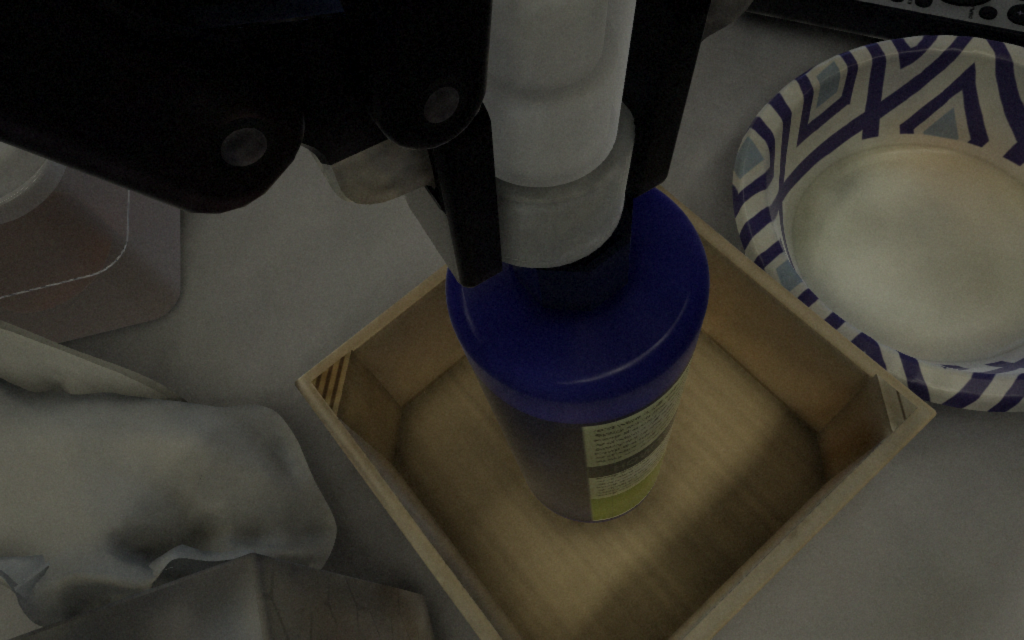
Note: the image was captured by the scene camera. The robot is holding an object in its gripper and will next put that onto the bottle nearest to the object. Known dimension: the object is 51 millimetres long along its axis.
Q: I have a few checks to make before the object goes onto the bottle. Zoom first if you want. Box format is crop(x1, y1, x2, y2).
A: crop(380, 0, 750, 370)
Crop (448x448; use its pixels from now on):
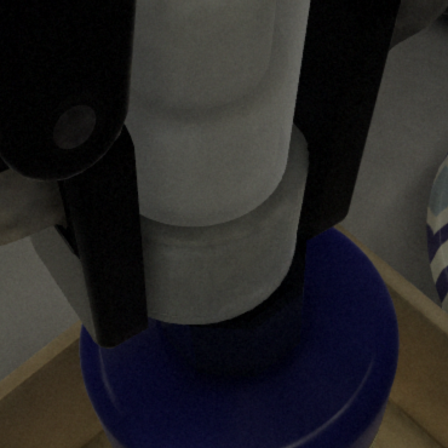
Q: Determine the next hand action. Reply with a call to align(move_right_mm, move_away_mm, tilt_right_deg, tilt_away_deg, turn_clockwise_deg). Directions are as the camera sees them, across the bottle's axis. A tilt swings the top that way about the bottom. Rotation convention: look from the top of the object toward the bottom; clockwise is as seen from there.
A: align(4.5, -2.6, -5, -1, 0)
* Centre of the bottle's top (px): (228, 262)
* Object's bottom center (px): (192, 236)
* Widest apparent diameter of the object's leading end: 205 px
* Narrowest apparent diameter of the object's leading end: 168 px
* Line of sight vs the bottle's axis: 33°
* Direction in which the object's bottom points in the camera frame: [0.03, 0.44, 0.90]
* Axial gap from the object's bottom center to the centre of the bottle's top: 3 mm
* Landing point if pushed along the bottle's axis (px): (194, 251)
